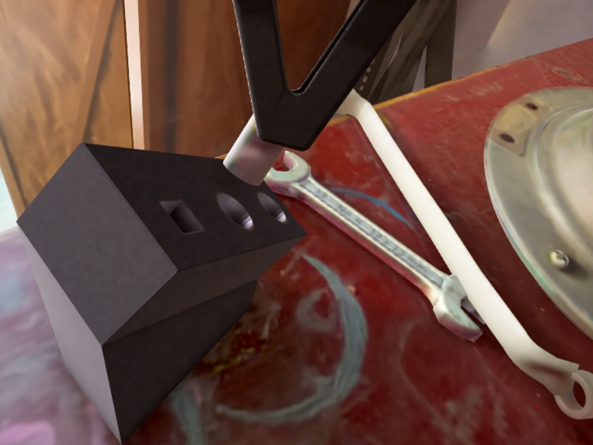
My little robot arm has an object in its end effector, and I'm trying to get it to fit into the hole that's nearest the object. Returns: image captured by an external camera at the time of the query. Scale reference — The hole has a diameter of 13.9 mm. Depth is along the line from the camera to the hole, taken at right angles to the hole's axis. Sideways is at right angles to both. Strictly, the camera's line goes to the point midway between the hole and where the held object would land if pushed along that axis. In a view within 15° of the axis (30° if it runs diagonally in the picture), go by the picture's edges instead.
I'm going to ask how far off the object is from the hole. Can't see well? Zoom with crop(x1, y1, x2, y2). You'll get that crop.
crop(160, 120, 280, 240)
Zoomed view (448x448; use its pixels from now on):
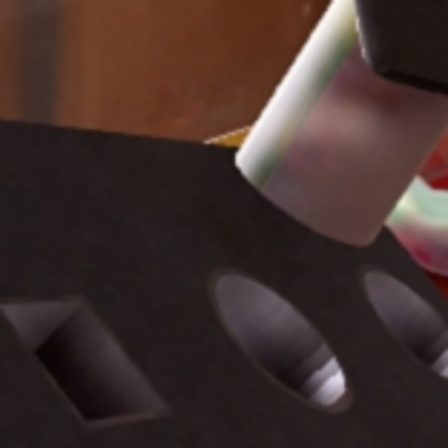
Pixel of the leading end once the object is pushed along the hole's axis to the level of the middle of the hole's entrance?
(236, 266)
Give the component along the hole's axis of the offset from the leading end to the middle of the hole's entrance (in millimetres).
8.5 mm
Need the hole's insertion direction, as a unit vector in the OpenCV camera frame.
[-0.70, 0.64, 0.30]
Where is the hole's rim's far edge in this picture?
(302, 315)
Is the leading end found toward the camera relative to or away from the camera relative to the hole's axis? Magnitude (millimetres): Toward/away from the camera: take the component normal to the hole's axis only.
away, 4.4 mm
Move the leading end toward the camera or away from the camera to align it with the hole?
toward
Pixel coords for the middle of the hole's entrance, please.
(281, 338)
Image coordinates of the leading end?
(304, 198)
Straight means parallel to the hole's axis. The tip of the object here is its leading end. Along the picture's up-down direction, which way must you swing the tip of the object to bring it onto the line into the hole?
Upward
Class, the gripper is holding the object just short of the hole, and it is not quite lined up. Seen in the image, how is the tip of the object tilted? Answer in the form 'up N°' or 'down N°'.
down 11°
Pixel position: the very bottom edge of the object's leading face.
(370, 244)
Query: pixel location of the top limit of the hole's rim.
(220, 277)
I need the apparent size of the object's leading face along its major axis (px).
161 px
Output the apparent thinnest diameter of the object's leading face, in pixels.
44 px
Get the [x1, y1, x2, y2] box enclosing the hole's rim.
[215, 274, 344, 404]
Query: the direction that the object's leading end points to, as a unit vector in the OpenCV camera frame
[-0.56, 0.77, 0.30]
